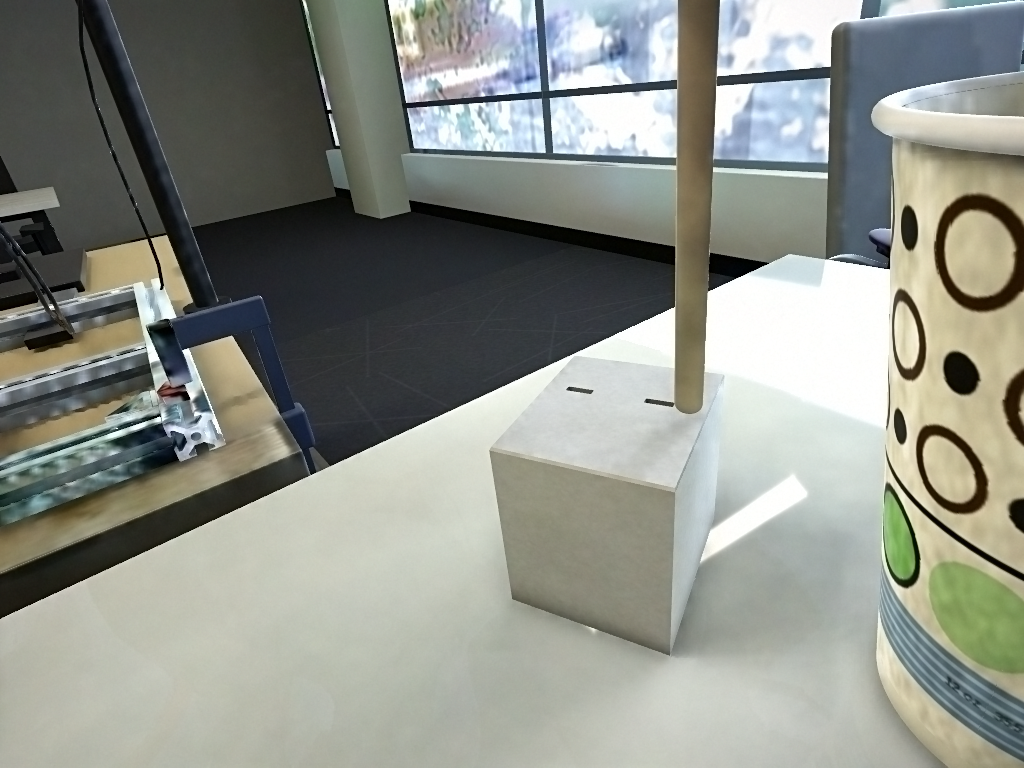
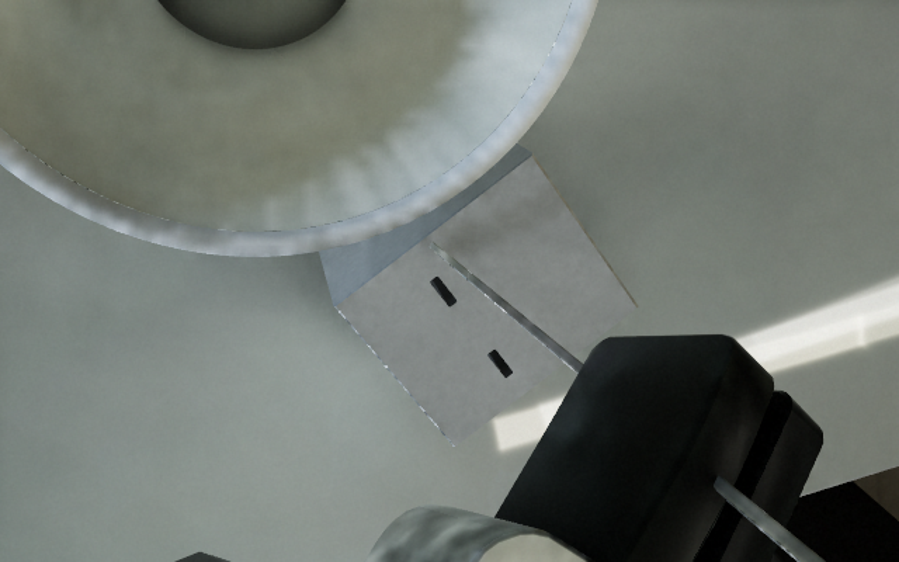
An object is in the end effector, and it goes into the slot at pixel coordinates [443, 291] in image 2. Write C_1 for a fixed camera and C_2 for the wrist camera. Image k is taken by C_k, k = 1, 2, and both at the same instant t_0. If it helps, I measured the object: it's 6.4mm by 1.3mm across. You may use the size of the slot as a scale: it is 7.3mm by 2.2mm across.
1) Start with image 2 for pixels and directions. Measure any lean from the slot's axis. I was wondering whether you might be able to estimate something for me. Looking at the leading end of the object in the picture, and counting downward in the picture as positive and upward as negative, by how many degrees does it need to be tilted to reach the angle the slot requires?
-3.1°
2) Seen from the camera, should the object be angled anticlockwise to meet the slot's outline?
No
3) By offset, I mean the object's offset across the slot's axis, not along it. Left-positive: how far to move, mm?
-1.2 mm
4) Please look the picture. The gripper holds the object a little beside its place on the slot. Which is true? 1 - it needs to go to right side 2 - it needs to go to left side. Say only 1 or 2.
1
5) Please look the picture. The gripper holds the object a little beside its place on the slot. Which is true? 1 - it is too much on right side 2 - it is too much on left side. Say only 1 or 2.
2
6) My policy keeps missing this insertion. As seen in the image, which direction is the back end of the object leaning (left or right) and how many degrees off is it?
Right, 3.8 degrees
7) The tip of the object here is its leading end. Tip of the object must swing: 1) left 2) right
2
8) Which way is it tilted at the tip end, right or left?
left
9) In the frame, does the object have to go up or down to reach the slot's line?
It has to go down in the frame.
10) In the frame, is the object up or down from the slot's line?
It's up from the line in the frame.
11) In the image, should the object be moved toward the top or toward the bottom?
Bottom
